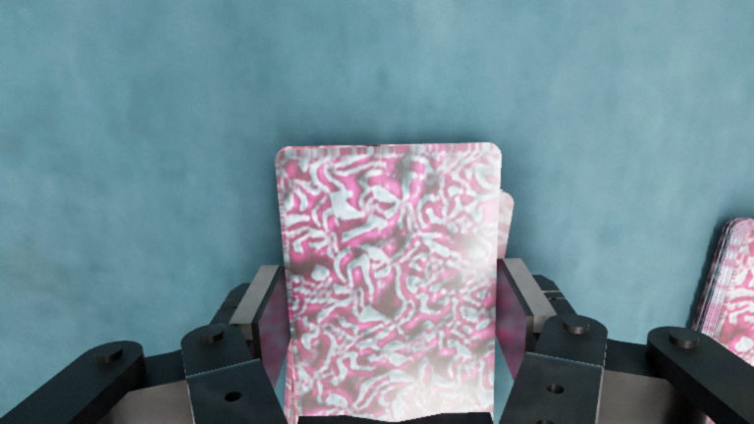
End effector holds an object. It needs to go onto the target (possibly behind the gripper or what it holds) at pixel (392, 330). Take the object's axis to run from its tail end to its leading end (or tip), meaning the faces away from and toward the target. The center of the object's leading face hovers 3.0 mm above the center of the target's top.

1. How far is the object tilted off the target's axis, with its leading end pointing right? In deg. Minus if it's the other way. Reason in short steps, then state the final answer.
Leading end at (390, 302)
10 mm back along its center line: (391, 319)
If it were straight, that would be at (391, 319)
The difference has a component of 0.5 px left
At about 3.76 px/mm, that's 0.5 / 3.76 = 0.1 mm
Its tail end leans asin(0.1 / 10) = 1° that way, so its leading end points right
=> +1

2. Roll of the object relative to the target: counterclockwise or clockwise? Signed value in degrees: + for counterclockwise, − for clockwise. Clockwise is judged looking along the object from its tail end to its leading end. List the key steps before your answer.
Across its leading end, its midline runs from (288, 303) to (494, 301)
Matched to the target, that would run from (288, 293) to (493, 312)
So it's rolled about 7° counterclockwise
=> +7

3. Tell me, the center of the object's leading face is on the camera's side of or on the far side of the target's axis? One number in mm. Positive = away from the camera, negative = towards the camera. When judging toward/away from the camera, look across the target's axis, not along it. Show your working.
Leading end at (390, 302), target at (392, 330)
Gap along the axis ≈ 3.0 mm
Pushed straight on, it lands at (390, 298)
Its miss has a component of 32.6 px towards the camera
Scale that way ≈ 3.11 px/mm
Offset = 32.6 / 3.11 = 10.5 mm
=> -10.5

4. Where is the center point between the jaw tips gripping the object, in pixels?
(391, 297)

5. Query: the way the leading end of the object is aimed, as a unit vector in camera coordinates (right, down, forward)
[0.01, -0.28, 0.96]

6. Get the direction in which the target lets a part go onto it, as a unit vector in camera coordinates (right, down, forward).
[0.00, -0.28, 0.96]
